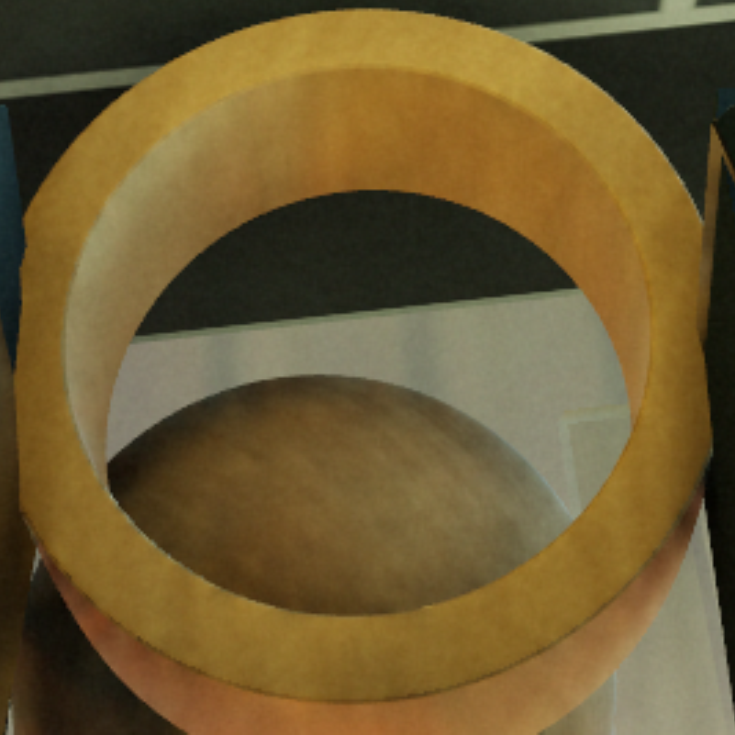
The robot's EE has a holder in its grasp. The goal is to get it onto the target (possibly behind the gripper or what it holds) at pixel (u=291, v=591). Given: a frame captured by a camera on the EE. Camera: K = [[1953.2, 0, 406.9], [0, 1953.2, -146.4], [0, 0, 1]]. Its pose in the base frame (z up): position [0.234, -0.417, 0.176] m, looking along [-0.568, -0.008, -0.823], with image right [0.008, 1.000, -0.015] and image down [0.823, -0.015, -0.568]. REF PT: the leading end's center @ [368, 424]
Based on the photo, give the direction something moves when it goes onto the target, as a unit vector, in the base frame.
[0.00, 0.00, -1.00]
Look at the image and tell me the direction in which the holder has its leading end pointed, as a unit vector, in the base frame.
[0.06, 0.01, -1.00]
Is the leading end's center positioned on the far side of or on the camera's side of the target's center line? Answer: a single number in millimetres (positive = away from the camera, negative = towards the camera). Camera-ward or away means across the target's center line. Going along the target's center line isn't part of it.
+6.9
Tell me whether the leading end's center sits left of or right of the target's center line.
Right
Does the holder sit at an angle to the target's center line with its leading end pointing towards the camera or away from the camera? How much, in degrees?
Towards, 3.7°
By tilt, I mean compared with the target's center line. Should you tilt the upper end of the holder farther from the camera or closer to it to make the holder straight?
closer
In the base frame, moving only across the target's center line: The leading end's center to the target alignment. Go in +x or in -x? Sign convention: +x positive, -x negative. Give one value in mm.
+8.0
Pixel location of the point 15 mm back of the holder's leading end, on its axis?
[357, 318]
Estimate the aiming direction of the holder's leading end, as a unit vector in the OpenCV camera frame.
[0.02, 0.62, 0.78]
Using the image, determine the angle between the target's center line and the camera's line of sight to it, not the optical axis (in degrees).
14.5°
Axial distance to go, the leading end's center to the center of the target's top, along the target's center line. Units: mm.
Unclear from nearly end-on: about 3 to 17 mm. A side view would help.
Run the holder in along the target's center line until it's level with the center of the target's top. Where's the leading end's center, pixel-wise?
[372, 463]
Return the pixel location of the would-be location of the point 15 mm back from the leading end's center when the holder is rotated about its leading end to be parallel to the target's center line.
[359, 334]
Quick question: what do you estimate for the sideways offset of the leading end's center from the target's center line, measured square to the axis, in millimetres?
9.4 mm
